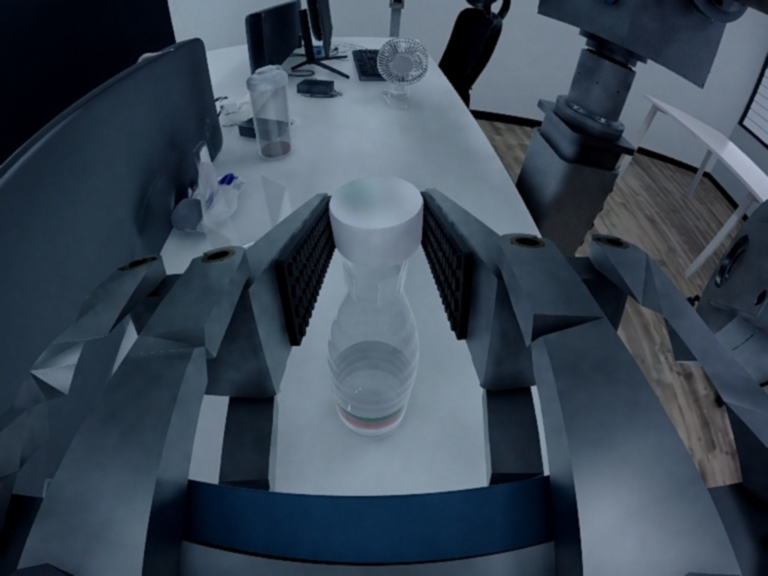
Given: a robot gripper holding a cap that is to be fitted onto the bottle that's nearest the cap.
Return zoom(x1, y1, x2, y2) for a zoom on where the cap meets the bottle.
zoom(300, 160, 450, 310)
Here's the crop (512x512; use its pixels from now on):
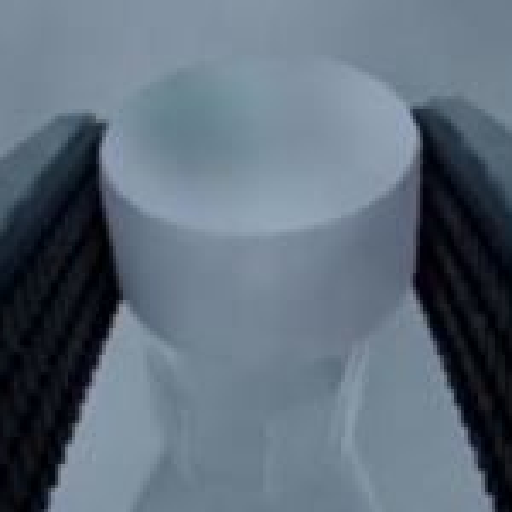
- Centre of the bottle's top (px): (257, 341)
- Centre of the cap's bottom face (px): (266, 268)
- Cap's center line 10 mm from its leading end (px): (262, 198)
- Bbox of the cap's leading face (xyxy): [122, 180, 413, 375]
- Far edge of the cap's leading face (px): (271, 180)
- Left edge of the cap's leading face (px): (122, 271)
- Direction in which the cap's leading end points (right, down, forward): [0.03, 0.64, 0.76]
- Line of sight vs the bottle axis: 43°
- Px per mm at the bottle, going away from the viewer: 5.8
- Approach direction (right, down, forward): [-0.05, 0.62, 0.78]
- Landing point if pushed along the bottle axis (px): (261, 364)
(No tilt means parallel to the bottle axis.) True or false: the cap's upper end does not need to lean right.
false
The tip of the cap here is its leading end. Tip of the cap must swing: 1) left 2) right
1
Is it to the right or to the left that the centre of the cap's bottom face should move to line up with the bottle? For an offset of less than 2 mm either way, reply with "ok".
ok
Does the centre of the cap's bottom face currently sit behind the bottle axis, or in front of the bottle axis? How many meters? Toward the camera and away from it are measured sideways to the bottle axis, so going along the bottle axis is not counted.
In front, 0.0039 m
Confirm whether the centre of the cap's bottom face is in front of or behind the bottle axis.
In front
